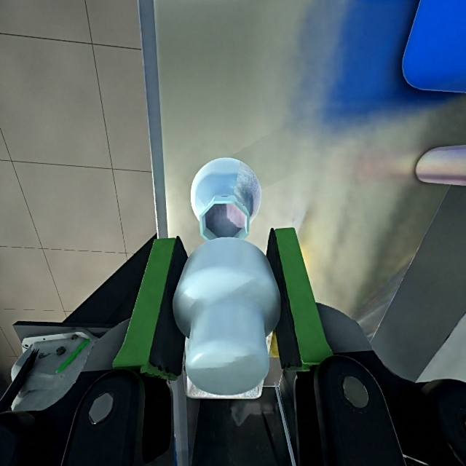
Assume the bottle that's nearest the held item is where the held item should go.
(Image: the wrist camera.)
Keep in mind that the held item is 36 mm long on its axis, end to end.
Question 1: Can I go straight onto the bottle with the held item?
No. Shift the held item 2.1 mm left and 10.5 mm closer to the camera. Then push it straight on.
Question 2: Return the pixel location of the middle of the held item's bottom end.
[227, 274]
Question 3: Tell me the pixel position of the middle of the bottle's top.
[224, 225]
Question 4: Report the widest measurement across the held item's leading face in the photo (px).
85
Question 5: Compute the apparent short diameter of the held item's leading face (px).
71
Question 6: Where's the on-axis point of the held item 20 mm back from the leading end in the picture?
[227, 314]
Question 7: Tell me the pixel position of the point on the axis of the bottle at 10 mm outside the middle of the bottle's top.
[224, 232]
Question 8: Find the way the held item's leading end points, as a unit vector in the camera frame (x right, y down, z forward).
[-0.03, -0.38, 0.92]
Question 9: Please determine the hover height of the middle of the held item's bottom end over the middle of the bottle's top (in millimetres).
30.9
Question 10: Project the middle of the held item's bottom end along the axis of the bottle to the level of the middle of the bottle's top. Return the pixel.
[227, 243]
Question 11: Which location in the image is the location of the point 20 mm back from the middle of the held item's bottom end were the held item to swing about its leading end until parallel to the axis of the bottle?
[227, 313]
